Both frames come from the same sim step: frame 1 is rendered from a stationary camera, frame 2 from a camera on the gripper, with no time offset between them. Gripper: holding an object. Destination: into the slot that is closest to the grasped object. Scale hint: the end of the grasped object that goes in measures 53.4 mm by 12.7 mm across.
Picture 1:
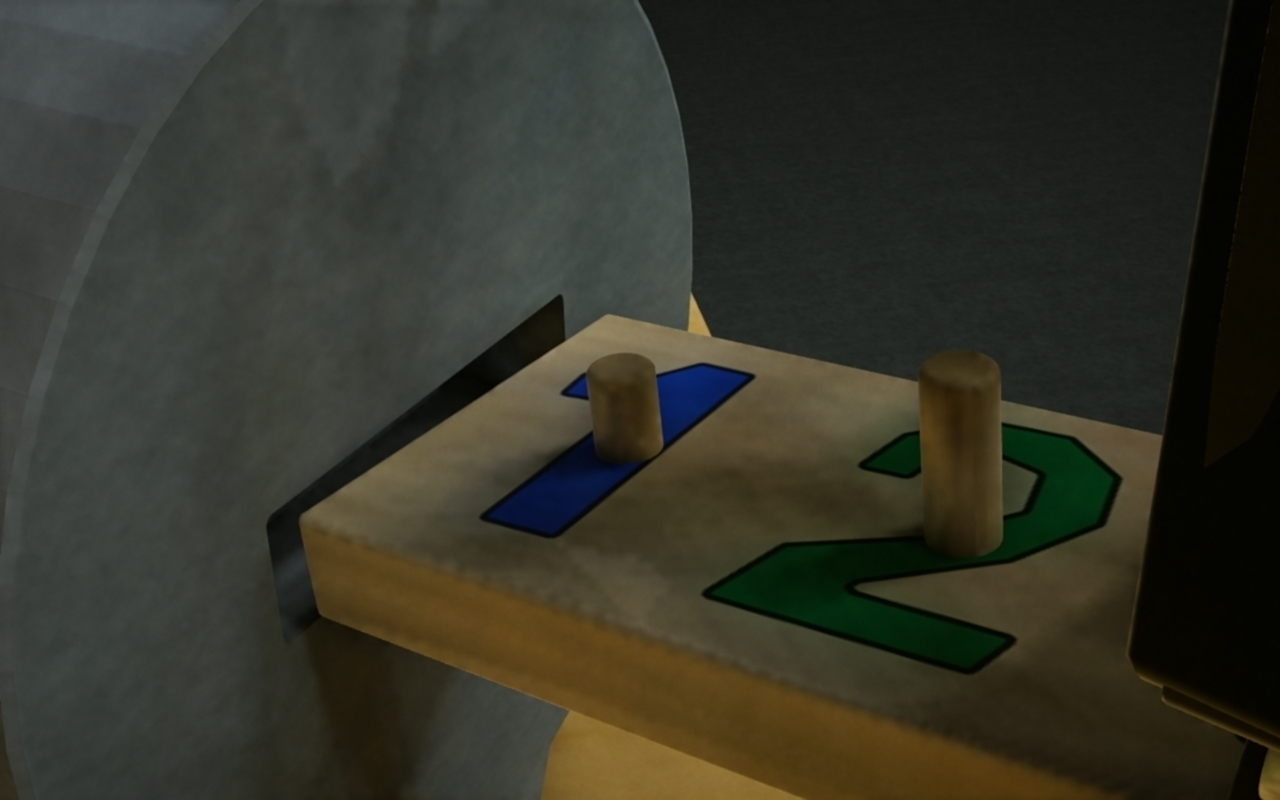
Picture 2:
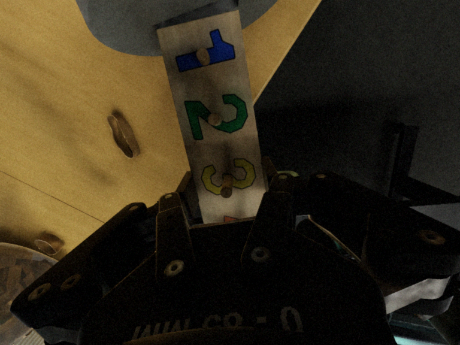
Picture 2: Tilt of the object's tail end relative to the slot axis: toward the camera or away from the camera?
toward
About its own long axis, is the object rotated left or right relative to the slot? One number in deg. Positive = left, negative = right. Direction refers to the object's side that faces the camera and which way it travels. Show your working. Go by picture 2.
Across its leading end, its midline runs from (159, 33) to (238, 14)
Matched to the slot, that would run from (159, 33) to (238, 14)
So it's rolled about 0°
Final answer: 0
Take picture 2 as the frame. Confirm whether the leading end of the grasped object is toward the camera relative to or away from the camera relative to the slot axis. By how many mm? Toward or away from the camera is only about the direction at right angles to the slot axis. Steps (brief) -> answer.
Picture 2: leading end at (198, 24), slot at (196, 15)
Picture 1: leading end at (472, 452), slot at (435, 454)
Let g be the gap along the axis, d the offset away from picture 2's camera, and s the offset to the right in picture 2
s ≈ -0.4 mm
In picture 2 it looks 4.3 mm out along the axis: 0.92 g + 0.38 d = 4.3
In picture 1 it looks -1.5 mm across the axis (down is positive): 0.81 d - 0.59 s = -1.5
Solving: g = 5.6 mm, d = -2.1 mm
Final answer: toward, 2.1 mm
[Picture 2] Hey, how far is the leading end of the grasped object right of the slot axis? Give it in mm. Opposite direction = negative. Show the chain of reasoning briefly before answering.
Leading end at (198, 24), slot at (196, 15)
Gap along the axis ≈ 5.5 mm
Pushed straight in, it lands at (195, 14)
Its miss has a component of 0.6 px left
Scale that way ≈ 1.54 px/mm
Offset = 0.6 / 1.54 = 0.4 mm
Final answer: -0.4
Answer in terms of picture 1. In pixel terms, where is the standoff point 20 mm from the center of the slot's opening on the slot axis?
(582, 499)
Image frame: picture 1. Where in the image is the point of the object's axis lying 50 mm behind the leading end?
(854, 563)
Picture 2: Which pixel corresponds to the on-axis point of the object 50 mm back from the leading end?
(214, 103)
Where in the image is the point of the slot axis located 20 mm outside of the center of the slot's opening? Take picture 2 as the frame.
(206, 49)
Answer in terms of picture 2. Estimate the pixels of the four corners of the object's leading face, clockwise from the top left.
(155, 28), (238, 8), (238, 20), (163, 38)
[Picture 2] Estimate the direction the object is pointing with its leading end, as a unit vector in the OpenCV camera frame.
[-0.19, -0.96, -0.23]
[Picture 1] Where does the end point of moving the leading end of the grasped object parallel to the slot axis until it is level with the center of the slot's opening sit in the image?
(432, 440)
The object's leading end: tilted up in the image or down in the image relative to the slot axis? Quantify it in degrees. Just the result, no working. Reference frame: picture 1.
down, 1°
